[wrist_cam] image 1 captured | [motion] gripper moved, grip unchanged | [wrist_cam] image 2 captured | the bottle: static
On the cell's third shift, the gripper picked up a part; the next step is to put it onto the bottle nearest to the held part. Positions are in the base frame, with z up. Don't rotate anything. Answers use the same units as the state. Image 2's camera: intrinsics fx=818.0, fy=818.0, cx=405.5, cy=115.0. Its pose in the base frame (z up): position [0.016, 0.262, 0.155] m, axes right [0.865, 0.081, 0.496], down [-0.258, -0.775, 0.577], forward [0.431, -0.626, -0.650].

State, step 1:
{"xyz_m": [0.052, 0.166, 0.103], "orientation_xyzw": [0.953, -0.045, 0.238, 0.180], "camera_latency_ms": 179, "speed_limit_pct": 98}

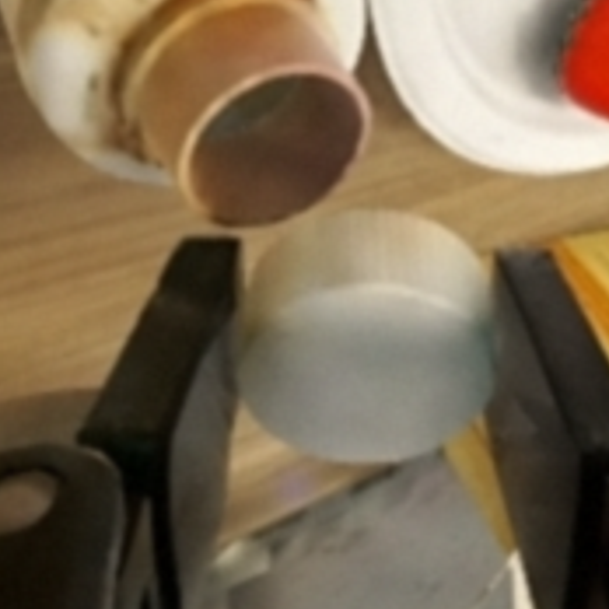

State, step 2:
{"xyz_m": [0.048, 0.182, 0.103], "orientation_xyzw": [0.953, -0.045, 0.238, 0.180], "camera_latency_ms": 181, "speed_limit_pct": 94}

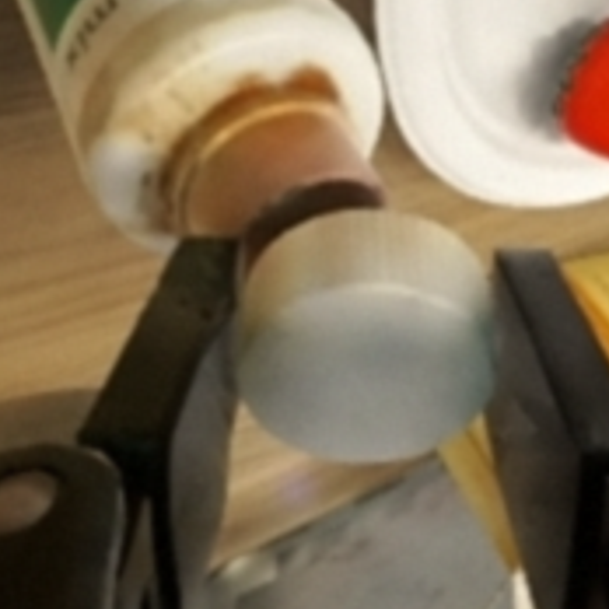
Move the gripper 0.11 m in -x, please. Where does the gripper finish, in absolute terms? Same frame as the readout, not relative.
[-0.062, 0.182, 0.103]
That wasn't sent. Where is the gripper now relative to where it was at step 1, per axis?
[-0.004, 0.016, 0.000]
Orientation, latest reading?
[0.953, -0.045, 0.238, 0.180]
